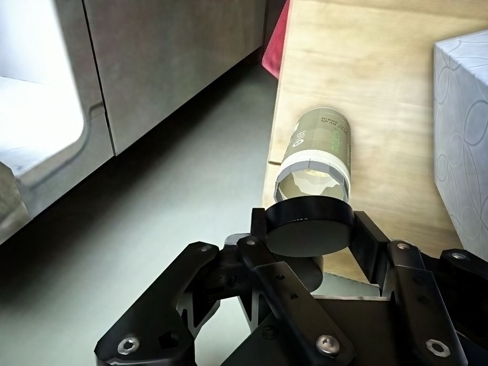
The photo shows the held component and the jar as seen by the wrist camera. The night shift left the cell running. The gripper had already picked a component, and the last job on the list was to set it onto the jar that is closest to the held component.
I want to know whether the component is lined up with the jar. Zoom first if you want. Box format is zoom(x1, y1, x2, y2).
zoom(190, 120, 360, 290)
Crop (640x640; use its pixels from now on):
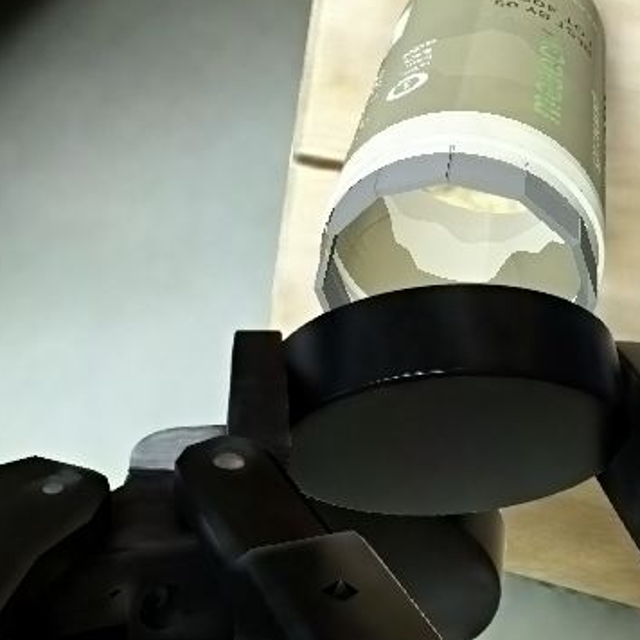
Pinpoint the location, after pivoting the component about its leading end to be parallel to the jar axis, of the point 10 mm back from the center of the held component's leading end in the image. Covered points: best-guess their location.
x=428, y=417
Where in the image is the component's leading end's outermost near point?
x=472, y=280
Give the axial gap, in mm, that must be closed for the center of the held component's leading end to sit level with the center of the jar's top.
18.6 mm
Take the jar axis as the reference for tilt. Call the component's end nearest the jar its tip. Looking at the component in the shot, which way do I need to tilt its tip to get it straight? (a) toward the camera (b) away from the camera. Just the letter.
b
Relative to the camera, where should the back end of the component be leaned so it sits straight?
Toward the camera
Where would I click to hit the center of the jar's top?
x=449, y=295
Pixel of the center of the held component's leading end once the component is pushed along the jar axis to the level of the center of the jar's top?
x=449, y=298
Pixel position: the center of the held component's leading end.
x=436, y=371
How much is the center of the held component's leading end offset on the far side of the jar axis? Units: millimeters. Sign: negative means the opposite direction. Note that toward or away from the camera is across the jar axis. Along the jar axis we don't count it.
0.5
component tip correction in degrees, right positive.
15.0
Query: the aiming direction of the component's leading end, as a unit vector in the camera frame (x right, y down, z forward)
[0.01, -0.82, 0.57]
